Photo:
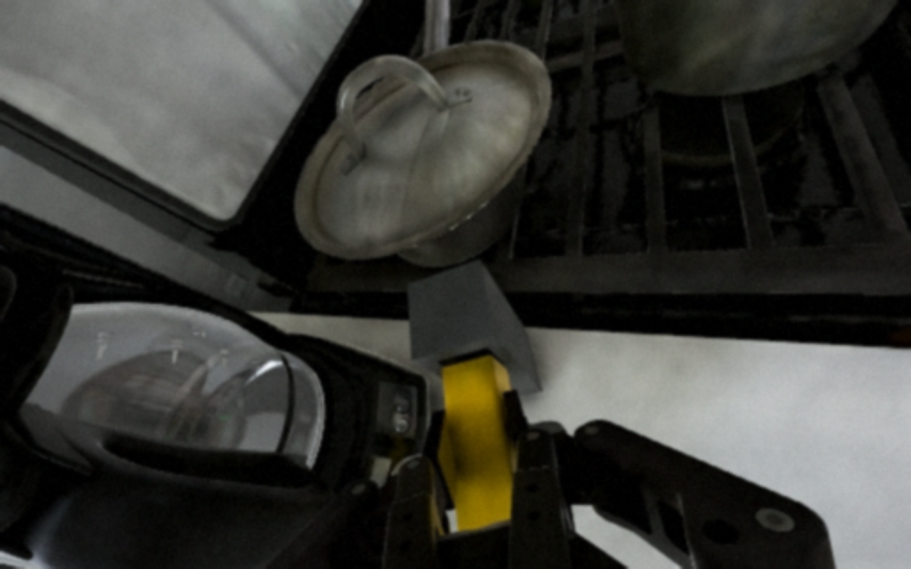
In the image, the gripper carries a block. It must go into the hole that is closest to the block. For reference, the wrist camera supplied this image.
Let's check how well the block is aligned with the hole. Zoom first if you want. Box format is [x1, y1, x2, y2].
[370, 290, 640, 560]
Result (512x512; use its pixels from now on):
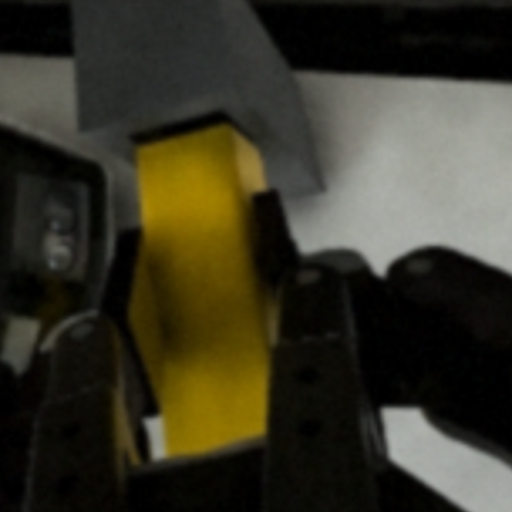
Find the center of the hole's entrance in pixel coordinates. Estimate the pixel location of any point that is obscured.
[192, 138]
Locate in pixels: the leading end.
[199, 148]
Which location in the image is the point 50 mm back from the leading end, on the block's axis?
[230, 356]
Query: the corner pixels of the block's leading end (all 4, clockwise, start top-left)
[134, 146], [229, 120], [259, 150], [173, 172]
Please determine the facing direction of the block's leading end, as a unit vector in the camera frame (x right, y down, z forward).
[-0.12, -0.83, 0.55]
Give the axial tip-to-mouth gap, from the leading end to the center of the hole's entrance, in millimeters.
2.4 mm
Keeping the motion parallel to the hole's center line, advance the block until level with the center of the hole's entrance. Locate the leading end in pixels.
[197, 140]
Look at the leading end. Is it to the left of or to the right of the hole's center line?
Right
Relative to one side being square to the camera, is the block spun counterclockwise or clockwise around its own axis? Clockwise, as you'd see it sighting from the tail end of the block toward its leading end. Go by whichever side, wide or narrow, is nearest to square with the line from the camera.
Counterclockwise
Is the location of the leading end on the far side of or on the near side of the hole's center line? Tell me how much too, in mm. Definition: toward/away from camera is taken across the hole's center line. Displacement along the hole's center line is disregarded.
Can't tell exactly from this view: probably between 1.0 mm to the near side and 10.0 mm to the far side. I'd look again from closer, or from another side.
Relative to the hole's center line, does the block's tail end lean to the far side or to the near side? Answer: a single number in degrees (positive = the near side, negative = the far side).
0
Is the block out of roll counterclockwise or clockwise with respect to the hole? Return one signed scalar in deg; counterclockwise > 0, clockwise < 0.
0
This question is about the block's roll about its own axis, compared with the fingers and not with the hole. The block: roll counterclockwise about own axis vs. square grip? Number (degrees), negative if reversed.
11
